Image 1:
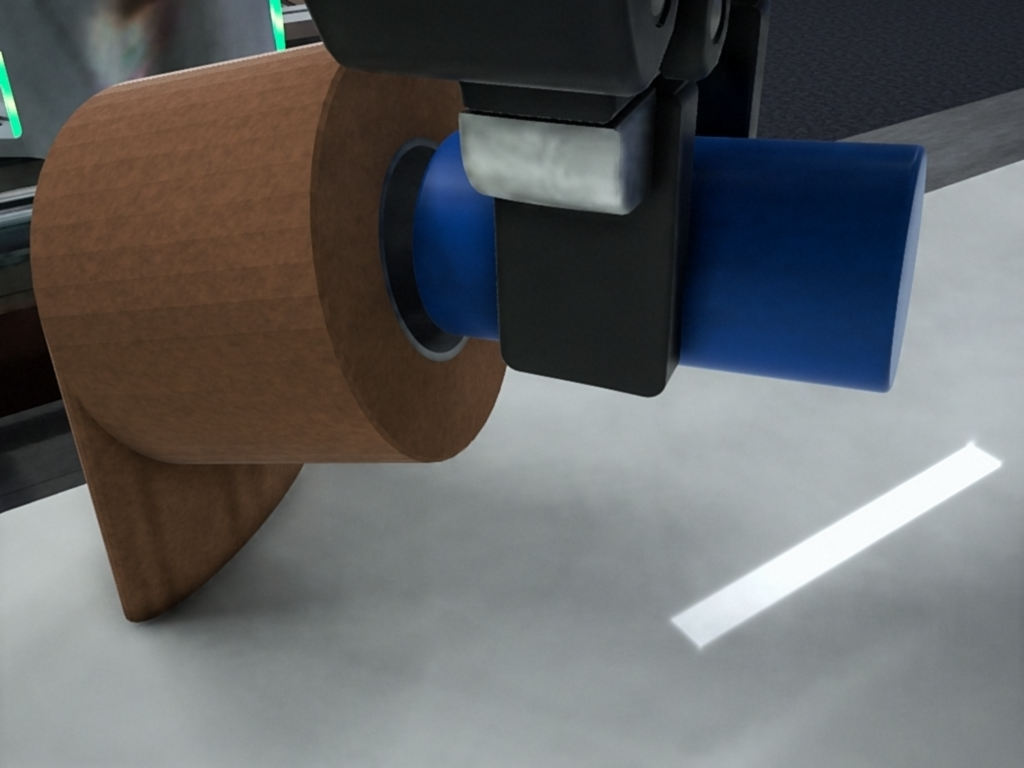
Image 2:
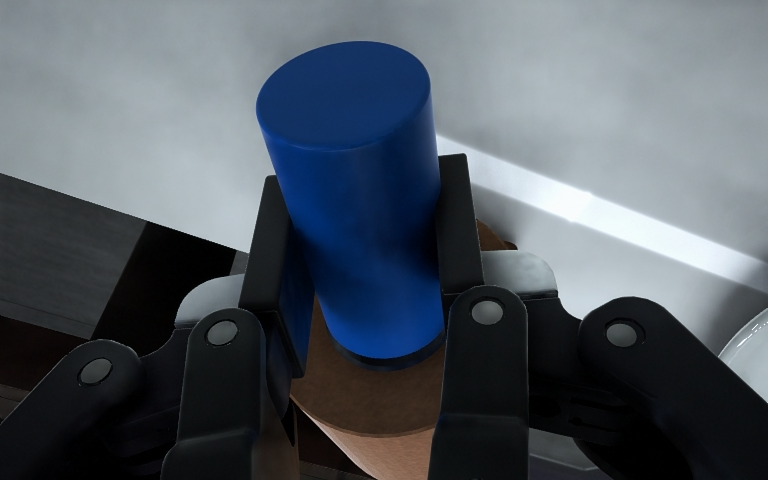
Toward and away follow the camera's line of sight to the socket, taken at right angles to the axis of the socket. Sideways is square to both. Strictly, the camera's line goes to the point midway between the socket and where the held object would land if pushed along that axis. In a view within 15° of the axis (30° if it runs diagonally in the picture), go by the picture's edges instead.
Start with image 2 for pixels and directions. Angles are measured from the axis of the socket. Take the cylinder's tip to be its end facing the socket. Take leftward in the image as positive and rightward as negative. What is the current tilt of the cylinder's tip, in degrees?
9.1°

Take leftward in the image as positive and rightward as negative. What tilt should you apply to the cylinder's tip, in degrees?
-9.1°

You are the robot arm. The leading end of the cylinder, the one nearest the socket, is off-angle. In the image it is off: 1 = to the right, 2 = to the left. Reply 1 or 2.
2

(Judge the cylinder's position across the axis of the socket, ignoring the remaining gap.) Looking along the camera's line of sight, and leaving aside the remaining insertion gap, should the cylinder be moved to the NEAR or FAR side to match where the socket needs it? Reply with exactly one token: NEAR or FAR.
FAR

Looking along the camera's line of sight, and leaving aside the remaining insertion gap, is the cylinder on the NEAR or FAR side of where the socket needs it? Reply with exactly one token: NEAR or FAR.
NEAR

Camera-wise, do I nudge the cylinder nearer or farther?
farther

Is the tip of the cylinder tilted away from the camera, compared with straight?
No

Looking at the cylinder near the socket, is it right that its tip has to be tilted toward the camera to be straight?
No

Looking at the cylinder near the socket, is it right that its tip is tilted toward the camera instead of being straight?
Yes
